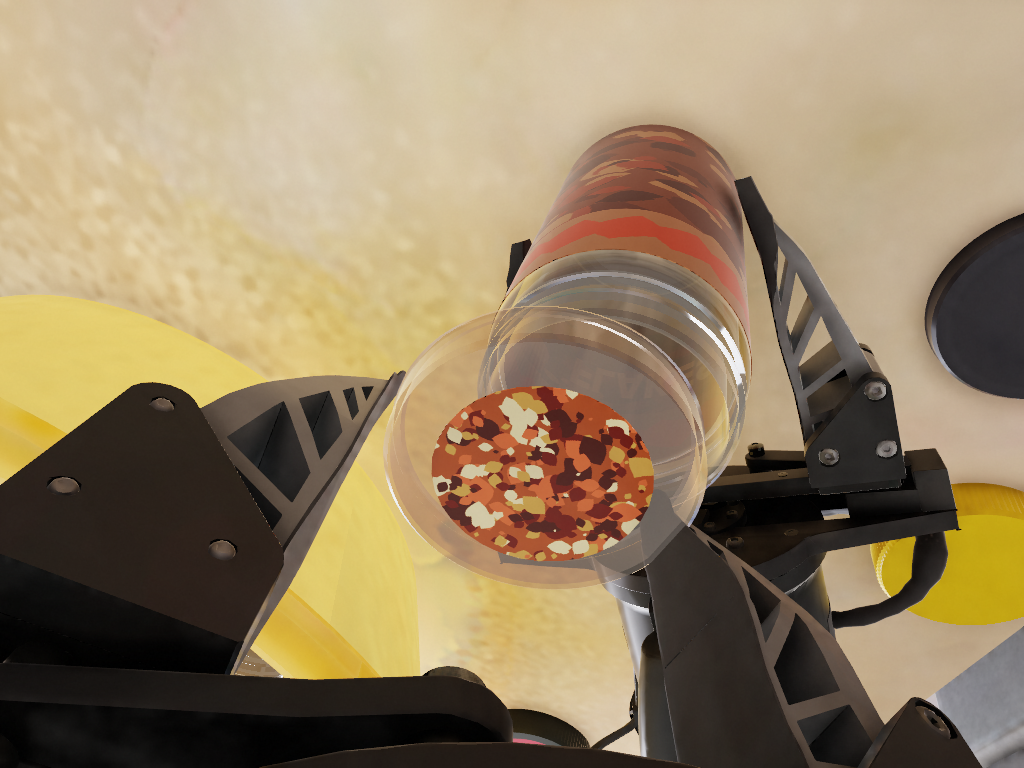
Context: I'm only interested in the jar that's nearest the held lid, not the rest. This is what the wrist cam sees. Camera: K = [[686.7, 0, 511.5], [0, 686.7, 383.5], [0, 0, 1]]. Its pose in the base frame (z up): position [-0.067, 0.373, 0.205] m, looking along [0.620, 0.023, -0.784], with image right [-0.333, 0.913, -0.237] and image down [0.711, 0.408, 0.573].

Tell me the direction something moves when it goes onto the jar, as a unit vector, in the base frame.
[0.00, 0.00, -1.00]
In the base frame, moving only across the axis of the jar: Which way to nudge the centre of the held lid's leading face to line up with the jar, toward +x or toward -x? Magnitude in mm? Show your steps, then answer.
Move to the right ≈ 10.9 mm, along [-0.21, 0.98, 0.00]
Move away from the viewer ≈ -0.8 mm, along [0.98, 0.21, 0.00]
x: 10.9 × -0.21 + -0.8 × 0.98 = -3.1 mm
Answer: -x, 3.1 mm
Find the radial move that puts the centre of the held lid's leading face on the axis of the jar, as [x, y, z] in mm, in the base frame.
[-3.1, 10.5, 0.0]
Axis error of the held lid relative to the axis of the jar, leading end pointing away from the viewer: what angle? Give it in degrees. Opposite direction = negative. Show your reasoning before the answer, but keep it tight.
If it were straight, the held lid would be seen about 42° from end-on
It's seen about 37° from end-on
Its back end leans 42 - 37 = 5° toward the viewer, so its leading end points away from the viewer
Answer: 5
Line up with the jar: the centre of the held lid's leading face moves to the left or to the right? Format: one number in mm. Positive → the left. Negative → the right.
-10.9
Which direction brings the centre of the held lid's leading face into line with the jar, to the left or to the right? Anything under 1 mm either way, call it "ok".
Right
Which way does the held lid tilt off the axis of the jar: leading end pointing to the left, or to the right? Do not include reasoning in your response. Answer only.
Left
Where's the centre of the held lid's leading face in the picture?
(545, 444)
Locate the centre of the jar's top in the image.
(602, 425)
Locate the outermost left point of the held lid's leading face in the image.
(393, 414)
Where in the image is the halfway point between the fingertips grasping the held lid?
(546, 441)
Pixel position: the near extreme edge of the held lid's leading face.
(575, 305)
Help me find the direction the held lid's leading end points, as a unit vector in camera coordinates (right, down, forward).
[0.11, -0.52, 0.85]
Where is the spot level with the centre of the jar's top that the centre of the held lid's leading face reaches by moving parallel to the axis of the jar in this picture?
(554, 415)
